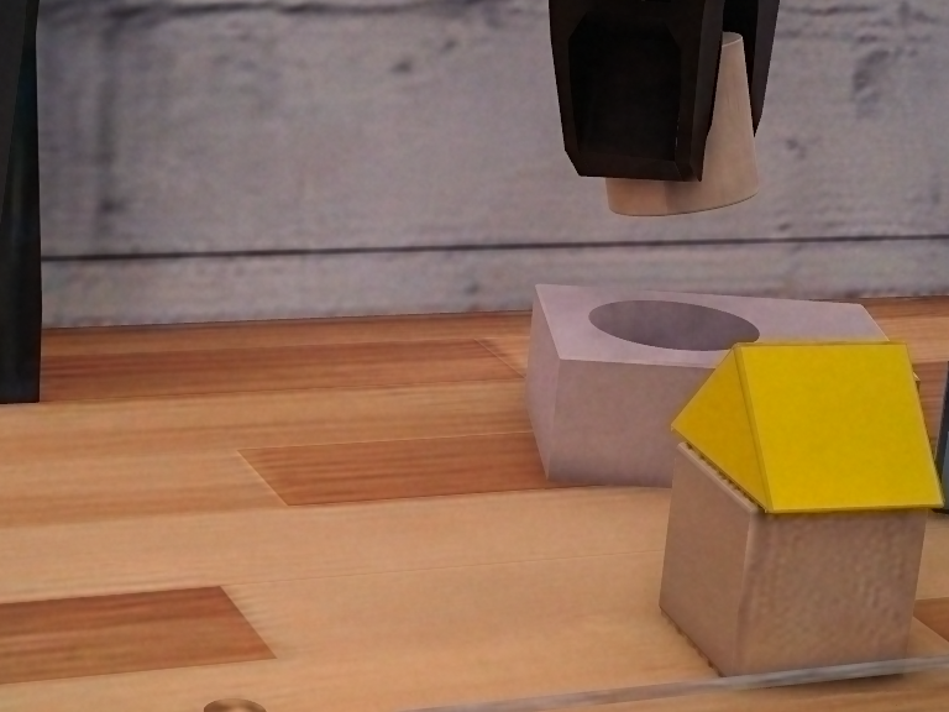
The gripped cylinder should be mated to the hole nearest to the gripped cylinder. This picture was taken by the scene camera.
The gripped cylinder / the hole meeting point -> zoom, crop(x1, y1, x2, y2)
crop(540, 140, 830, 430)
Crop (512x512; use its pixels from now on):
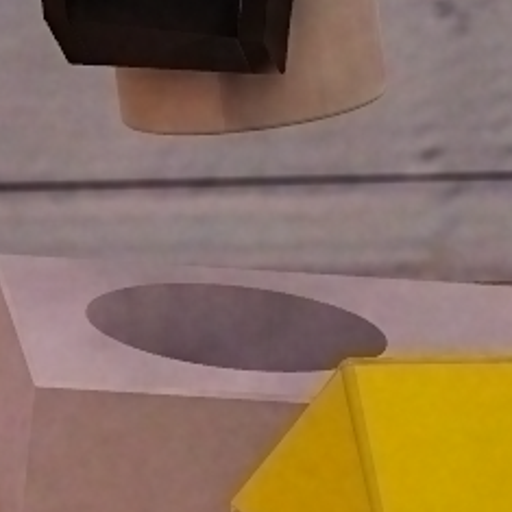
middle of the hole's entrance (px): (236, 326)
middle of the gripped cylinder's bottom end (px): (254, 106)
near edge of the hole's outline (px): (231, 369)
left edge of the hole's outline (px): (85, 309)
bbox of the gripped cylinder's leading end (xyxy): [122, 77, 386, 136]
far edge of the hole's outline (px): (240, 286)
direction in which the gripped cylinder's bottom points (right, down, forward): [0.14, 0.96, 0.24]
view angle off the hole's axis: 74°
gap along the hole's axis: 24.1 mm
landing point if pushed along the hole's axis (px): (229, 323)
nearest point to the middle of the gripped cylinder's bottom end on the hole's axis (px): (260, 108)
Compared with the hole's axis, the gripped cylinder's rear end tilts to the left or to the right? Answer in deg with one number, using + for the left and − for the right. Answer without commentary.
13
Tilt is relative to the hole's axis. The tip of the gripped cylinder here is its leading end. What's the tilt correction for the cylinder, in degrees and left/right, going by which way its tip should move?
13° left
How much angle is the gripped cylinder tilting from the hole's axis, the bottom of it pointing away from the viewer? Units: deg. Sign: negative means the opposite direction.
-2
